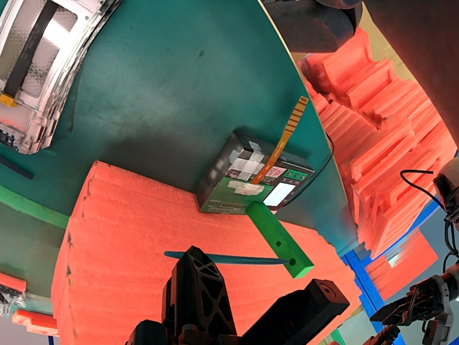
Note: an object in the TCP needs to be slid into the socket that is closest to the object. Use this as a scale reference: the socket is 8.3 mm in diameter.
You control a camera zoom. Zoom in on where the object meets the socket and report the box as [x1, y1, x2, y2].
[230, 210, 330, 310]
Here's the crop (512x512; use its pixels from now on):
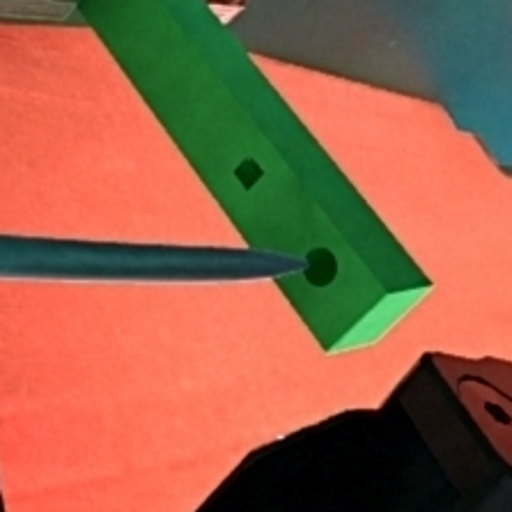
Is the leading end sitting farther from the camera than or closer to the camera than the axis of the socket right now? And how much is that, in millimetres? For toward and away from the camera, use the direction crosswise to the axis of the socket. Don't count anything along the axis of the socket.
0.2 mm farther
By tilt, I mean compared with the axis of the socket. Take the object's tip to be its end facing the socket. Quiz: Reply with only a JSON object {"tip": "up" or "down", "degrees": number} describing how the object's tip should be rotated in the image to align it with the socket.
{"tip": "up", "degrees": 3}
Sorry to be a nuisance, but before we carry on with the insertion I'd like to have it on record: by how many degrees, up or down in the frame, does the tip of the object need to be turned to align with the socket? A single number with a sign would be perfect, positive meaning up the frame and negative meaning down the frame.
+3°
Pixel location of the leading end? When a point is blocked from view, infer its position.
(305, 264)
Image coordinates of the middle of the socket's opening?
(319, 267)
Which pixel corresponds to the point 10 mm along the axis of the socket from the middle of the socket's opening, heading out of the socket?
(293, 270)
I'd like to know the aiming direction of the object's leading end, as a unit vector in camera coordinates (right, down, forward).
[0.74, 0.30, 0.61]
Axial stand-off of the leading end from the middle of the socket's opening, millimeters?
5.0 mm
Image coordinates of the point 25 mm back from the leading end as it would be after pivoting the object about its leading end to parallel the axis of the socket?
(232, 272)
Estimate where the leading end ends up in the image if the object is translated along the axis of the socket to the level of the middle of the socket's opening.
(318, 263)
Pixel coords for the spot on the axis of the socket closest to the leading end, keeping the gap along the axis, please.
(306, 268)
